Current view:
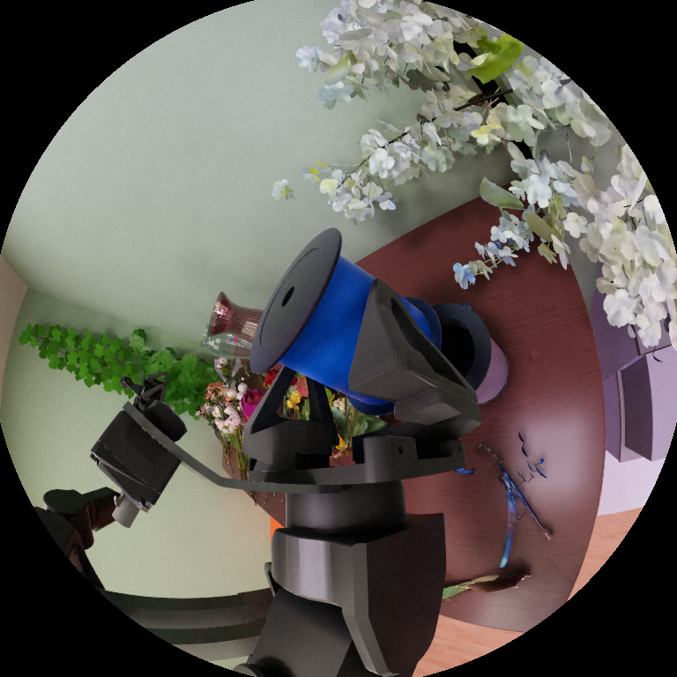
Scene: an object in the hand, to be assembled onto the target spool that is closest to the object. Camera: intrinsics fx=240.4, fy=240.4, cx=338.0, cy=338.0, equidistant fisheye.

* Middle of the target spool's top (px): (439, 353)
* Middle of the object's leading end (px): (386, 353)
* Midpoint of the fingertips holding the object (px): (338, 319)
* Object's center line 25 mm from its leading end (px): (363, 339)
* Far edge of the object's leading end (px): (354, 340)
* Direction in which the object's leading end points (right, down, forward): [0.77, 0.42, 0.48]
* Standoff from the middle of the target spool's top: 34.7 mm
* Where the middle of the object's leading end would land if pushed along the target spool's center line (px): (411, 361)
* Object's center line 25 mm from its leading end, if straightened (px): (363, 345)
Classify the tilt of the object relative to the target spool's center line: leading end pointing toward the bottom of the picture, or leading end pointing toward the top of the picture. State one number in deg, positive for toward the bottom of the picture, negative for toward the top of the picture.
9
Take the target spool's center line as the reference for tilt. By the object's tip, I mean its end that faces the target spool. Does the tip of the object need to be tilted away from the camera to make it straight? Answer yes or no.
yes
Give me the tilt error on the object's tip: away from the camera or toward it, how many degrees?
Toward the camera, 8°
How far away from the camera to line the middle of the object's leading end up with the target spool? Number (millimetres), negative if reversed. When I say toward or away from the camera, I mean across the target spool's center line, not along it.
-23.8
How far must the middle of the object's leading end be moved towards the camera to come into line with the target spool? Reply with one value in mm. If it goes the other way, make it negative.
23.8
